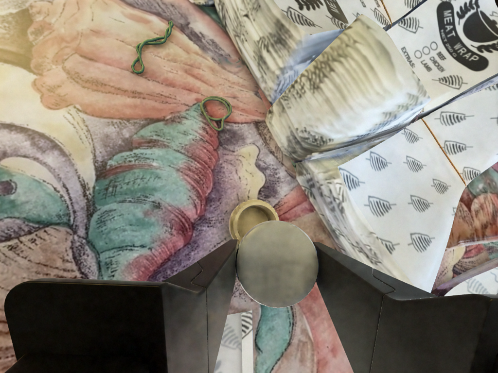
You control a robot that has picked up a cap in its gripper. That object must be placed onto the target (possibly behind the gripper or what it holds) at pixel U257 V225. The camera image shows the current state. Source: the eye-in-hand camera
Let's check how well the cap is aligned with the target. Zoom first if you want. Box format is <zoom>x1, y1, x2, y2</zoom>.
<zoom>220, 190, 380, 350</zoom>
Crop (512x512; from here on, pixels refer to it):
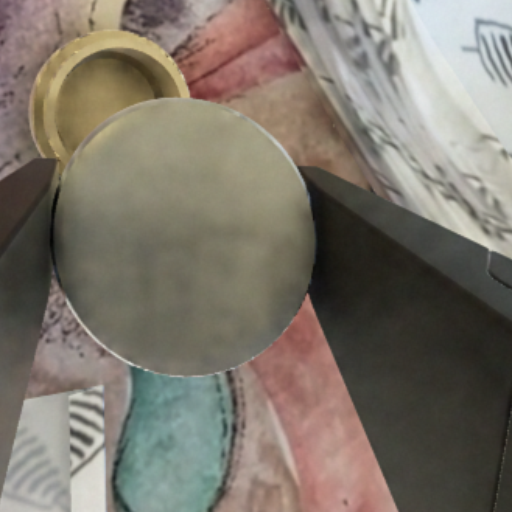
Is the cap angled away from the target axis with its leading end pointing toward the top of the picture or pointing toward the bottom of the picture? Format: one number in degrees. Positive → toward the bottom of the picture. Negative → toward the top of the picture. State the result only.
0
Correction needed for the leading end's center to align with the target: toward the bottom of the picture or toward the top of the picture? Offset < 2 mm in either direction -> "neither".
Up
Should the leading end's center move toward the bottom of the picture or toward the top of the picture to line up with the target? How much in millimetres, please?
16 mm up
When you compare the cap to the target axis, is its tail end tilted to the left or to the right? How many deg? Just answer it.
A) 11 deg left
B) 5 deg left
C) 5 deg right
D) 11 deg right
A
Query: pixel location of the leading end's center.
(177, 223)
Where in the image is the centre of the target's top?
(120, 112)
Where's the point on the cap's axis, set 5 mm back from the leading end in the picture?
(180, 230)
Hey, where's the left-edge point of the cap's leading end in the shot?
(53, 222)
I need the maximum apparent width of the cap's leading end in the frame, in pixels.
261
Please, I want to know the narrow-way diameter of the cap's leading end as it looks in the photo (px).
247
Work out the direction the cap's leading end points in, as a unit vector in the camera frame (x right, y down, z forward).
[0.02, 0.17, 0.99]
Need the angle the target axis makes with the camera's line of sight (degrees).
12
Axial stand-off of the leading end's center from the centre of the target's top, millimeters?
Can't tell exactly when looking along the axis: probably 28 to 43 mm. A look from the side would settle it.
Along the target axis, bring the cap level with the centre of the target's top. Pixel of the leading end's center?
(122, 184)
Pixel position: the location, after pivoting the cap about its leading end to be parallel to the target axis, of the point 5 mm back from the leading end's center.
(187, 230)
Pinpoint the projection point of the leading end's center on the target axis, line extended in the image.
(172, 122)
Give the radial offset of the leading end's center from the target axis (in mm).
16
